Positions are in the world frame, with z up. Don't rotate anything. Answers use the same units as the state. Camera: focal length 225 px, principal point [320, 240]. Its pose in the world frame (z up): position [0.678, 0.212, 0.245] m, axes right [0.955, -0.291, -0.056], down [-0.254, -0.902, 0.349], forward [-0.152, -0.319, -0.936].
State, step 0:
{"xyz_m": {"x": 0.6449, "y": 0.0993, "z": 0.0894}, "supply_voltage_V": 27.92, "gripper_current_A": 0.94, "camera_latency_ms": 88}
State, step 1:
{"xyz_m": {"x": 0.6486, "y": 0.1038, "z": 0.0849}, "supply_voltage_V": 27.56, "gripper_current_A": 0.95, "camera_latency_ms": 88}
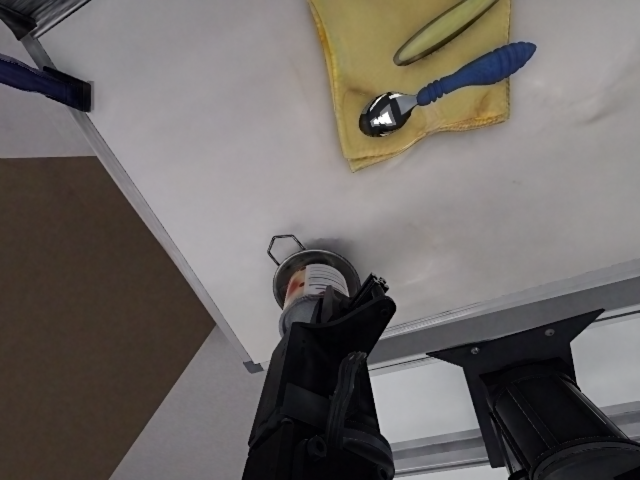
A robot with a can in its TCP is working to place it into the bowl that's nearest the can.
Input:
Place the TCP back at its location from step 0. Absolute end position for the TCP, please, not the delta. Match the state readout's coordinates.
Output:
{"x": 0.6449, "y": 0.0993, "z": 0.0894}
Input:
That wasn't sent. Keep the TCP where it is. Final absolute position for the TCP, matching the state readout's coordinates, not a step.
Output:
{"x": 0.6486, "y": 0.1038, "z": 0.0849}
